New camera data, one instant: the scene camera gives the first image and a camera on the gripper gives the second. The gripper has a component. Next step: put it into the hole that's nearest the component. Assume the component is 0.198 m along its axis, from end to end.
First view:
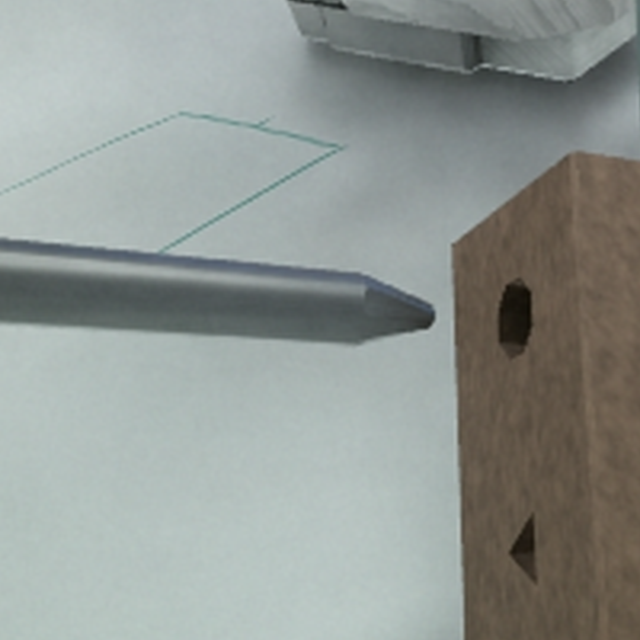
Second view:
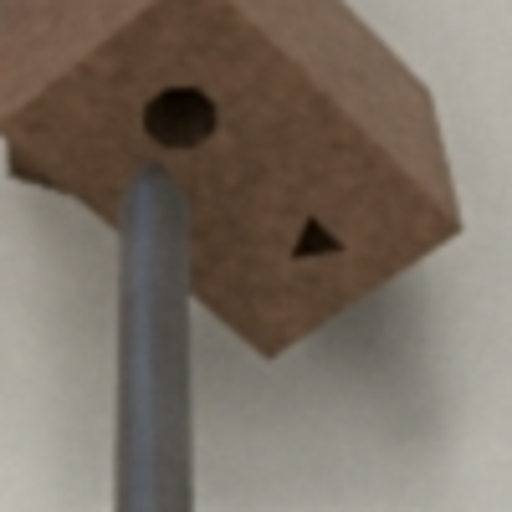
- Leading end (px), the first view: (432, 316)
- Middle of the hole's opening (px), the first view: (514, 318)
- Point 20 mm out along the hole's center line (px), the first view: (287, 303)
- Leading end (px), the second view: (153, 168)
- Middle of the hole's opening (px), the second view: (180, 118)
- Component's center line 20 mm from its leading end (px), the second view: (153, 292)
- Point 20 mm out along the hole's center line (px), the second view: (187, 235)
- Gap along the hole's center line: 6.4 mm
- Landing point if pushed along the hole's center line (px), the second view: (152, 133)
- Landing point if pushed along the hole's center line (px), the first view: (499, 320)

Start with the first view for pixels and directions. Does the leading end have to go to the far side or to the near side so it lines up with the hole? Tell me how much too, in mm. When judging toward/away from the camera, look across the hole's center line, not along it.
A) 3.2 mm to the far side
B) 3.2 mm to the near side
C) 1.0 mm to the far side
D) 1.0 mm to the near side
B

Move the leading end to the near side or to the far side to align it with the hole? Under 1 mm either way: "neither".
Near side

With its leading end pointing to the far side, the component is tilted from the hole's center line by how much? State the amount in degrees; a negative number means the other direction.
-1
